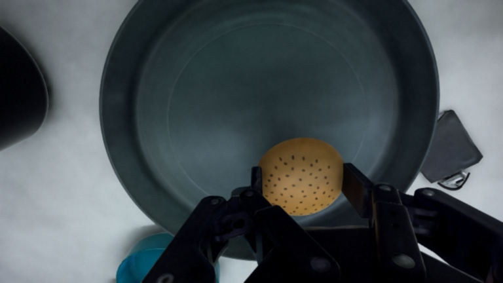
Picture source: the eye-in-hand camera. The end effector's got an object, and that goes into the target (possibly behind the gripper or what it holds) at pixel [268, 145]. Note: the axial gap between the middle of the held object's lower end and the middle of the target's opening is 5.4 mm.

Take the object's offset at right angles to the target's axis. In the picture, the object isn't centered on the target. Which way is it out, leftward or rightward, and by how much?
Rightward, 15.8 mm
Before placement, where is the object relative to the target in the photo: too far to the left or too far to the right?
It's too far to the right.
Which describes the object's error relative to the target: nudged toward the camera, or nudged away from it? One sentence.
It's nudged away from the camera.
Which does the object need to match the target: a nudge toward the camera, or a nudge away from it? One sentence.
It needs a nudge toward the camera.
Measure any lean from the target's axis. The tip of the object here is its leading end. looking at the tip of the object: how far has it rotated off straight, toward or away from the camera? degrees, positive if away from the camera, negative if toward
-3.9°
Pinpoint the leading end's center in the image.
(298, 174)
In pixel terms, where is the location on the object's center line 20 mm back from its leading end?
(305, 191)
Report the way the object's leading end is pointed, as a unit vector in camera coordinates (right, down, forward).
[-0.03, -0.45, 0.89]
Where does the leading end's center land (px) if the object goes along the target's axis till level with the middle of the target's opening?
(297, 170)
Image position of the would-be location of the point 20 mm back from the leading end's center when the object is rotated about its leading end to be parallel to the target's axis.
(304, 189)
